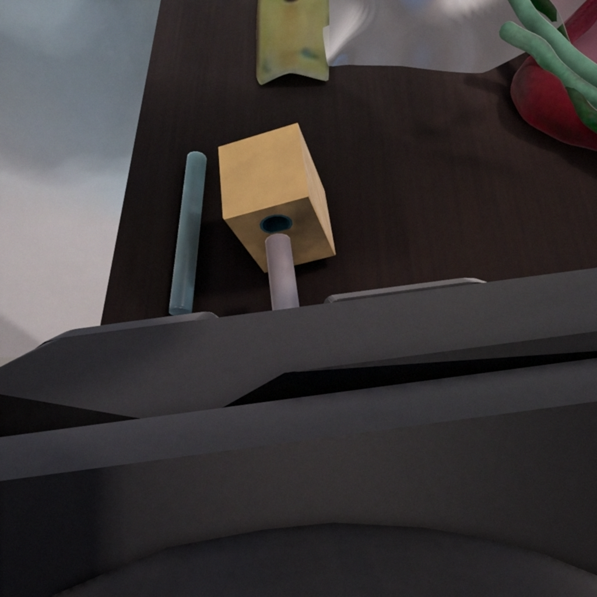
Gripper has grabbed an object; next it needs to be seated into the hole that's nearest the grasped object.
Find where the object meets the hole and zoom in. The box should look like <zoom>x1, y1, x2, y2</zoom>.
<zoom>180, 160, 360, 340</zoom>
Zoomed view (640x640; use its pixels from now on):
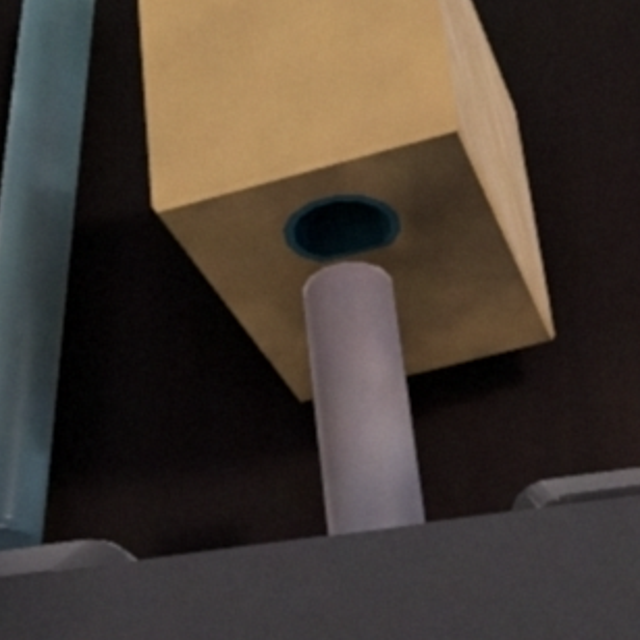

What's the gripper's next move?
Tilt the object's tail end 3° away from the viewer, pivoting on its leading end. Move the object 2 mm away from the viewer. Then push it straight in.
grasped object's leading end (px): (347, 289)
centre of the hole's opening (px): (342, 229)
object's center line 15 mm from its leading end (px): (366, 439)
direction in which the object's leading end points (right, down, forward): [-0.12, -0.87, 0.48]
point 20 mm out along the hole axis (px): (366, 430)
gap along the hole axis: 7 mm
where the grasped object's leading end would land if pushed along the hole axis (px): (339, 219)
